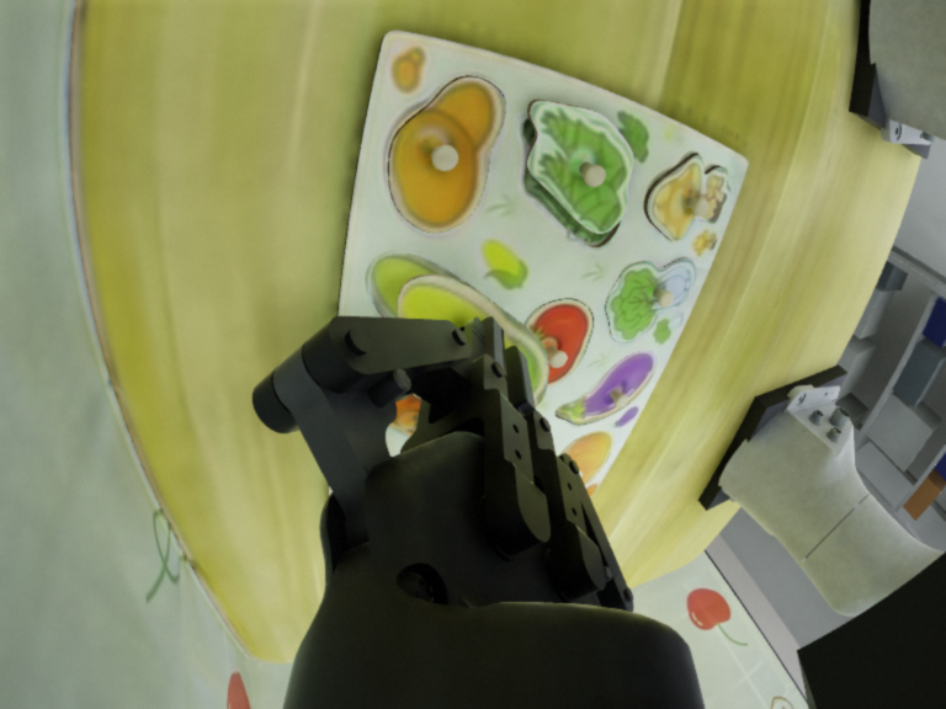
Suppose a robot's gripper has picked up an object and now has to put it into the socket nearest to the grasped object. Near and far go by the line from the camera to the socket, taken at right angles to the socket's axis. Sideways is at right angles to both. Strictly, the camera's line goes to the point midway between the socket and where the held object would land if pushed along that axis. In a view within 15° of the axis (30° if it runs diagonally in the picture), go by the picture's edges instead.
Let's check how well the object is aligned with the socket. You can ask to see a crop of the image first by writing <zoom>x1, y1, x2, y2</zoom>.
<zoom>290, 200, 570, 480</zoom>
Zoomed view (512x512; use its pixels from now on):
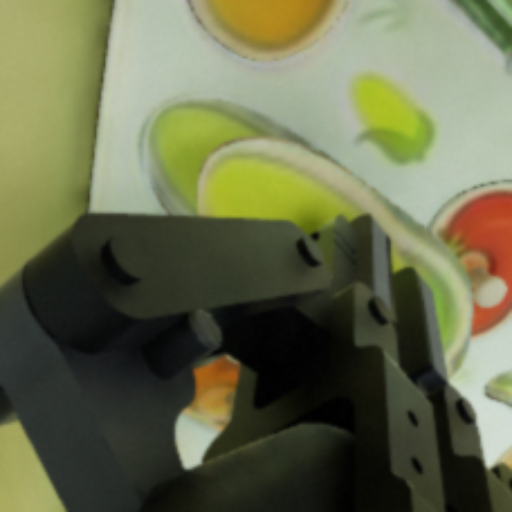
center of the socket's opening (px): (266, 216)
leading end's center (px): (335, 279)
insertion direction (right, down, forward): [-0.31, -0.55, 0.77]
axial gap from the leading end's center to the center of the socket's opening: 35.7 mm
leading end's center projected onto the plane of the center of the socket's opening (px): (294, 206)

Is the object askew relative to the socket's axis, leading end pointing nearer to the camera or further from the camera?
further

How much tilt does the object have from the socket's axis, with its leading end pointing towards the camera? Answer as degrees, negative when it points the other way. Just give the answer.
-13

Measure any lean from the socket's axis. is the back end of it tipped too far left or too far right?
left

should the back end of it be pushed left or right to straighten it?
right
